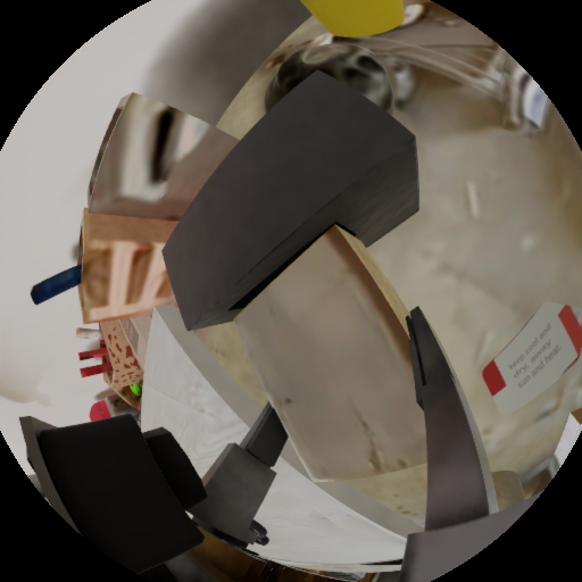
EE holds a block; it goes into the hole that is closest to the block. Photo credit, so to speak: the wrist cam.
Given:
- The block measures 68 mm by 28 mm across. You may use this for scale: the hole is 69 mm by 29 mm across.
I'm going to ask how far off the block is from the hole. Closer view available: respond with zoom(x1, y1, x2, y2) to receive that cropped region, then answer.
zoom(160, 110, 520, 470)
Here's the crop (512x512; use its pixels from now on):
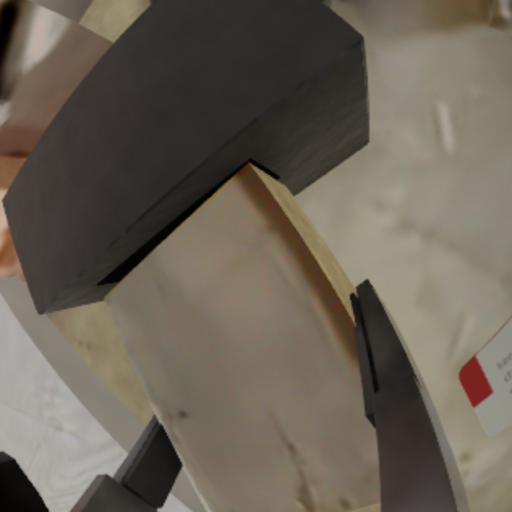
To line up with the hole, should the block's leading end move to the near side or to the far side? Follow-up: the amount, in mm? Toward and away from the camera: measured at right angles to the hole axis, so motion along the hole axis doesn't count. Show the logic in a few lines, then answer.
Leading end at (191, 243), hole at (184, 232)
Gap along the axis ≈ 4.4 mm
Pushed straight in, it lands at (185, 232)
Its miss has a component of 0.3 px to the far side
Scale that way ≈ 0.88 px/mm
Offset = 0.3 / 0.88 = 0.3 mm
Final answer: near side, 0.3 mm
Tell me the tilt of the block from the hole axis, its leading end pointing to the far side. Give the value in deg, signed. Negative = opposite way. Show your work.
If it were straight, the block would be seen about 75° from end-on
It's seen about 67° from end-on
Its tail end leans 75 - 67 = 8° to the near side, so its leading end points to the far side
Final answer: 8
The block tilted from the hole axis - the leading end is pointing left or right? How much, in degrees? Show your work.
Leading end at (191, 243)
50 mm back along its center line: (265, 382)
If it were straight, that would be at (265, 378)
The difference has a component of 1.2 px left
At about 3.27 px/mm, that's 1.2 / 3.27 = 0.4 mm
Its tail end leans asin(0.4 / 50) = 0° that way
Final answer: 0°
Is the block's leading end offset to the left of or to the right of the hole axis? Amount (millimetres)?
right, 0.2 mm
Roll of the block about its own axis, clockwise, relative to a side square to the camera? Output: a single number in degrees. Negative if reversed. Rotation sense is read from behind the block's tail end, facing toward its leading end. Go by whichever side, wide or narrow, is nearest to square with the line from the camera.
-30
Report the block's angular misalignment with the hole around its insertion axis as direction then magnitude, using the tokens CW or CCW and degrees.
CCW 2
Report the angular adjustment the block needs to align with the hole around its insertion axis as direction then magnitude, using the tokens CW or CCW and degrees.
CW 2
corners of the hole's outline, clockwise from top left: (94, 286), (250, 158), (280, 177), (145, 277)
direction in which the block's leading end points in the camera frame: [-0.43, -0.83, 0.36]
